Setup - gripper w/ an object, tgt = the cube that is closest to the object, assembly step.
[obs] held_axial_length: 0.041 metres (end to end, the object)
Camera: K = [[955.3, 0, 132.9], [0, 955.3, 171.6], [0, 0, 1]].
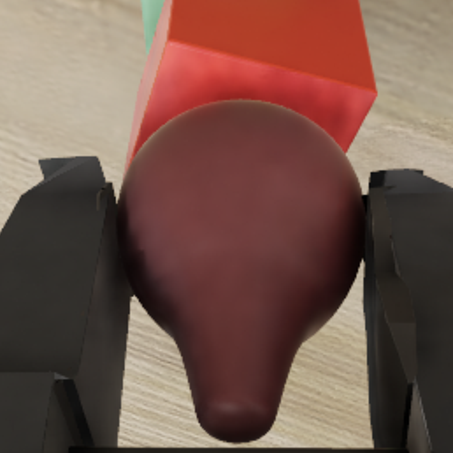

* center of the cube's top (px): [241, 150]
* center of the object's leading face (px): [240, 180]
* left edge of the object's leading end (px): [134, 178]
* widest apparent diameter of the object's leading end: 213 px
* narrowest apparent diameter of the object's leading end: 161 px
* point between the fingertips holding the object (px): [240, 213]
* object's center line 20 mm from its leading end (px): [238, 286]
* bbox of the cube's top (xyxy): [116, 36, 380, 248]
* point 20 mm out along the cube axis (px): [240, 242]
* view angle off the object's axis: 40.9 deg
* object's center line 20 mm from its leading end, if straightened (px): [239, 280]
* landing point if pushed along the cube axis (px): [240, 151]
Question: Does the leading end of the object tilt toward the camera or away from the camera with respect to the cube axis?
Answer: toward
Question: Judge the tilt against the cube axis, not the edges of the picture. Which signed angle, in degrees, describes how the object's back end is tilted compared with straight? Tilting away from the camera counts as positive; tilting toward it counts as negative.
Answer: +3.3°
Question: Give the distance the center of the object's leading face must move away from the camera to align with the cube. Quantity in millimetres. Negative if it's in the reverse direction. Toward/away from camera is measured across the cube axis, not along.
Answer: -0.1
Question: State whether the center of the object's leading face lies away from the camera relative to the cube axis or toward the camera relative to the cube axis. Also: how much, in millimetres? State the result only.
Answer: 0.1 mm away
